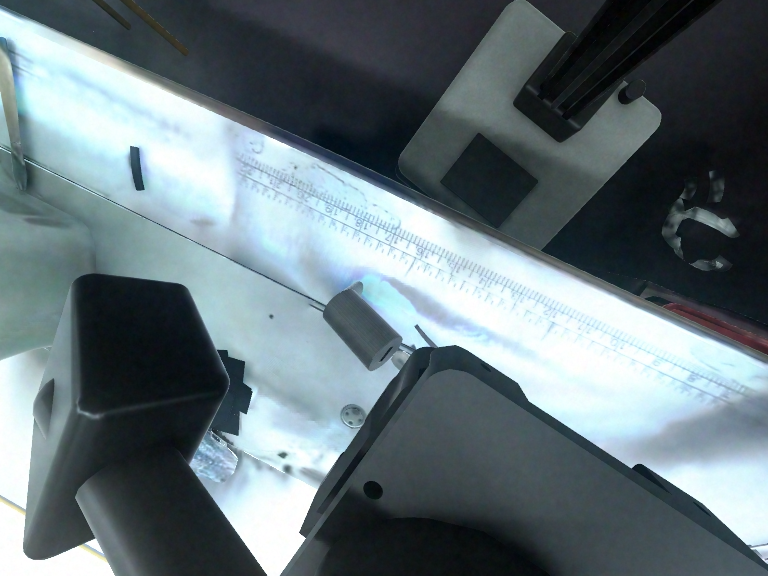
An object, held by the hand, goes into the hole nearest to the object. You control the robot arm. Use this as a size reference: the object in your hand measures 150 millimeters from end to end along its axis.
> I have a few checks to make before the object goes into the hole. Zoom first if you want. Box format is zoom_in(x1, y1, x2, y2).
zoom_in(350, 290, 450, 390)
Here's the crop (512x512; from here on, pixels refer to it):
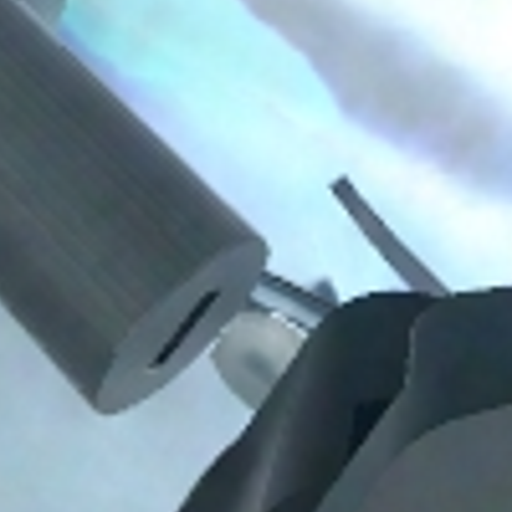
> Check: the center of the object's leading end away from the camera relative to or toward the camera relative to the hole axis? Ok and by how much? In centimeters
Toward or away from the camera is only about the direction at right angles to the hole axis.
Unclear from this view: probably between 0.3 cm toward and 0.8 cm away. A closer look or another angle would help.
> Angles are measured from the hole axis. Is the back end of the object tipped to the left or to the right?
right
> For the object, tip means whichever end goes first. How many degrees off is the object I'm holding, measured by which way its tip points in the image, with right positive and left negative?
-6°
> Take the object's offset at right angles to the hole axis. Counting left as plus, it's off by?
-4 mm
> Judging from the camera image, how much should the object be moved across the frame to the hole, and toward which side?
4 mm toward the left
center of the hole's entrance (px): [185, 328]
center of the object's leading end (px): [227, 329]
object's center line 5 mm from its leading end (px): [259, 356]
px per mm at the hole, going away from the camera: 2.2
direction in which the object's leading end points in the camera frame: [-0.76, -0.56, 0.34]
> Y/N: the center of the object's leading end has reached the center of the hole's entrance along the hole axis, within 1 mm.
no
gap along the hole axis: 0.4 cm
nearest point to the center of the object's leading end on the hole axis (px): [206, 351]
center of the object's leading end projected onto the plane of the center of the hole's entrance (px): [205, 307]
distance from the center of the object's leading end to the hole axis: 0.4 cm
